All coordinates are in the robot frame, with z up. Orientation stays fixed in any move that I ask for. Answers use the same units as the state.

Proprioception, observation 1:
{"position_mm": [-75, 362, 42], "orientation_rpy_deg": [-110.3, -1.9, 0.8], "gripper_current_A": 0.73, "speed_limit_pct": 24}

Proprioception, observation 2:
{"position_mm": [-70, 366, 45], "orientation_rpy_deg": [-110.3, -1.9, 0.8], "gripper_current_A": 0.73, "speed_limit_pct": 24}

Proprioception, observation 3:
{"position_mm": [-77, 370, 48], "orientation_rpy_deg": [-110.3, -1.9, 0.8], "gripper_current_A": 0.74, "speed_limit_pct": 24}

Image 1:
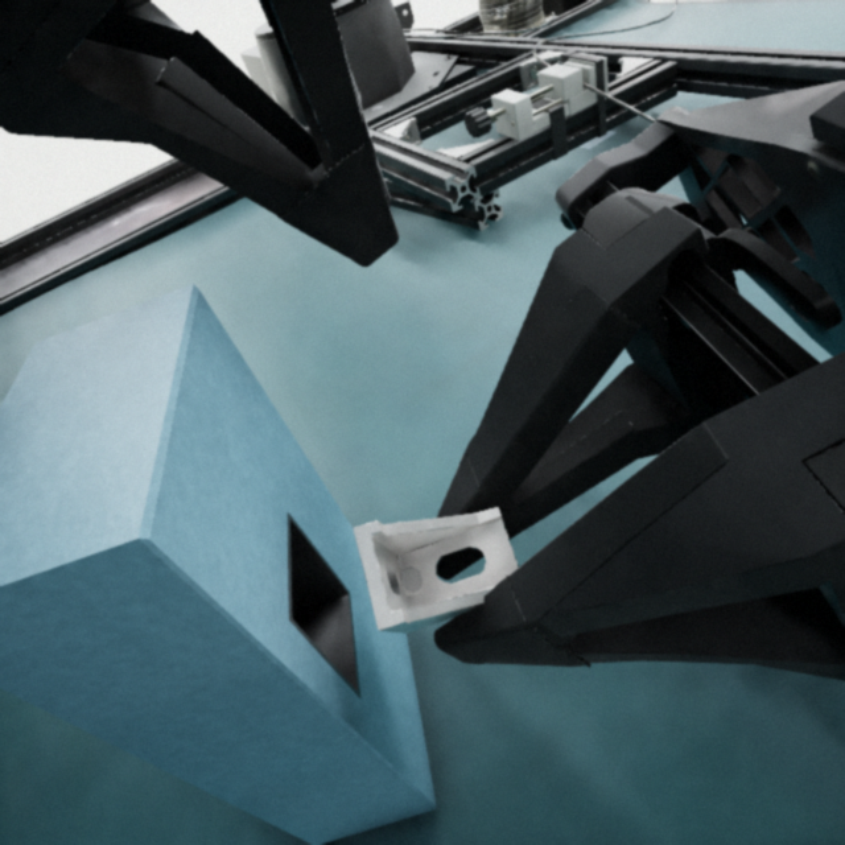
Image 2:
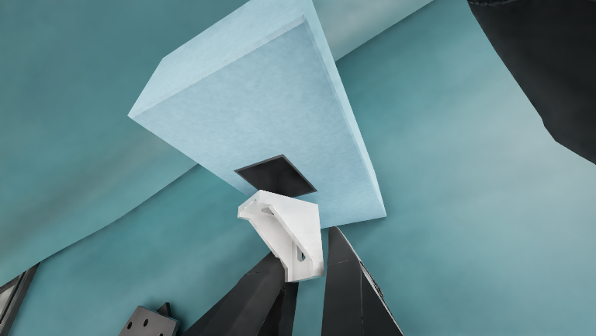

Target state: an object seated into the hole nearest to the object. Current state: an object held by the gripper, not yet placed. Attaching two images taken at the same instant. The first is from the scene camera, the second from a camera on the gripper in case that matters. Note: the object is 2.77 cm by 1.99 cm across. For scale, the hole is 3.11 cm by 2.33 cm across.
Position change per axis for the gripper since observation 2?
[-7, 4, 3]

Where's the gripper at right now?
[-77, 370, 48]

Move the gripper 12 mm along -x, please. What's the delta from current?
[-12, 0, 0]
